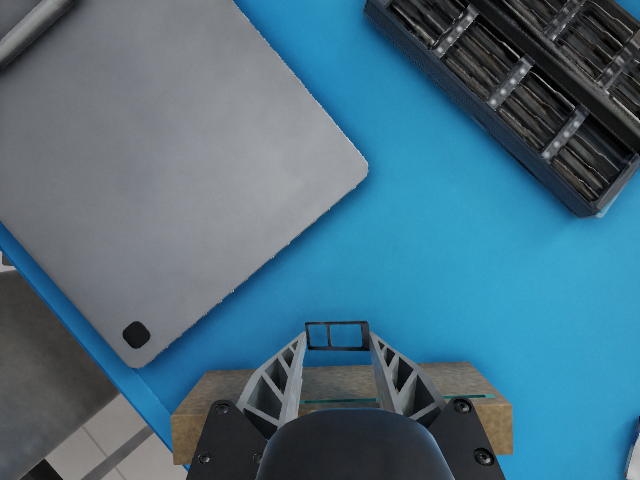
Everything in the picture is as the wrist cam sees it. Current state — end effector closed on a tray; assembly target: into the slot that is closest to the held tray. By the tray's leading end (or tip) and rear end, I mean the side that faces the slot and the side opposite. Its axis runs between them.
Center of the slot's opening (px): [340, 400]
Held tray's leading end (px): [338, 350]
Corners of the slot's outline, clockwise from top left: [304, 400], [375, 398], [376, 401], [304, 403]
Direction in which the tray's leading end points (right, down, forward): [0.05, 1.00, 0.06]
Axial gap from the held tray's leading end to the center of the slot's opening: 18.6 mm
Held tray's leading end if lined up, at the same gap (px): [338, 360]
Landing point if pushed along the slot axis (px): [340, 388]
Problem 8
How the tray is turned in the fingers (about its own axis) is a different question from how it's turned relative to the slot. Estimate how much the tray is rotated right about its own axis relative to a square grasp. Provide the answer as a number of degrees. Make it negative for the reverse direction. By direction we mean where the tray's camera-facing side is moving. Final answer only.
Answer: -9.2
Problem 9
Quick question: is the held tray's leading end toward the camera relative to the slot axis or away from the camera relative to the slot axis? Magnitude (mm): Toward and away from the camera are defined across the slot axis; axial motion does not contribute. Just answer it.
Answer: Away, 13.1 mm
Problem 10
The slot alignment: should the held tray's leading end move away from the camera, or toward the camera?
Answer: Toward
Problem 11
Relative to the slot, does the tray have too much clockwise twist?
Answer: Yes.
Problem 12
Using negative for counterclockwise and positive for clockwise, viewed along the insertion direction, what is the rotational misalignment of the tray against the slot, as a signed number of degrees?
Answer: +9.8°
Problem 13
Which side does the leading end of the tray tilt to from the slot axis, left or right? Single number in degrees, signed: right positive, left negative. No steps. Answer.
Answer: +0.4
